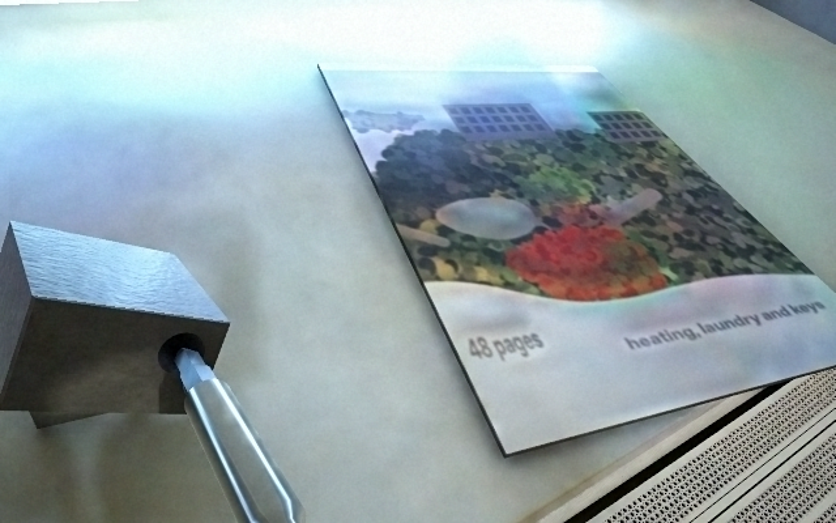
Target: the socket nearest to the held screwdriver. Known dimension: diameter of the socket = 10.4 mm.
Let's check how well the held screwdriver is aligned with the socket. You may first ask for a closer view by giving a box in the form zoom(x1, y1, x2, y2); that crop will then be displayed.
zoom(90, 290, 260, 460)
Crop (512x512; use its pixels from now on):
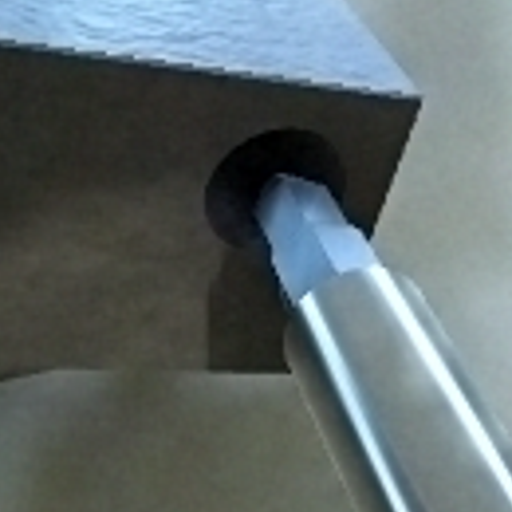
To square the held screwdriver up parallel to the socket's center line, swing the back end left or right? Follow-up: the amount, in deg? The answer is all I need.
Right, 1.9 degrees
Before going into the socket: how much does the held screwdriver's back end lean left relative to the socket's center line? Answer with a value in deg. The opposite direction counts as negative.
1.9
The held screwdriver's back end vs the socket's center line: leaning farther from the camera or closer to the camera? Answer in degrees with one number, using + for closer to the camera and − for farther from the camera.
5.0
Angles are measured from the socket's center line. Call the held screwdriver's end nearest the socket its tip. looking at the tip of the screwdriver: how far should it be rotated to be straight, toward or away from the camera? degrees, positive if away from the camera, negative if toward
-5.0°
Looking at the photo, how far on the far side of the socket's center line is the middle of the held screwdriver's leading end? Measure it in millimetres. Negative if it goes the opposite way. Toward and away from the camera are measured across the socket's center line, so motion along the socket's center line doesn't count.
-1.9
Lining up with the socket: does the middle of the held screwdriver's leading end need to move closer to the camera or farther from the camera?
Farther
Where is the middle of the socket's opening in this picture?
(277, 190)
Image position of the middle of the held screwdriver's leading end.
(278, 185)
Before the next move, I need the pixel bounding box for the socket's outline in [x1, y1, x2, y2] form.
[203, 127, 347, 252]
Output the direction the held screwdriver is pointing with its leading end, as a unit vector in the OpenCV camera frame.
[-0.54, -0.31, 0.78]
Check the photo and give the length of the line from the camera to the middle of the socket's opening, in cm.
14.6 cm
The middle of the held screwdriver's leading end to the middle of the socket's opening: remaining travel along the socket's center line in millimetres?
2.4 mm
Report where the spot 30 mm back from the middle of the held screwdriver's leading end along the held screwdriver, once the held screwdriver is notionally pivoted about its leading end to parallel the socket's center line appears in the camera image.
(425, 416)
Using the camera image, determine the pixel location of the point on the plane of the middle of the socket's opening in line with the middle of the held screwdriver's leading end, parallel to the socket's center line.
(268, 170)
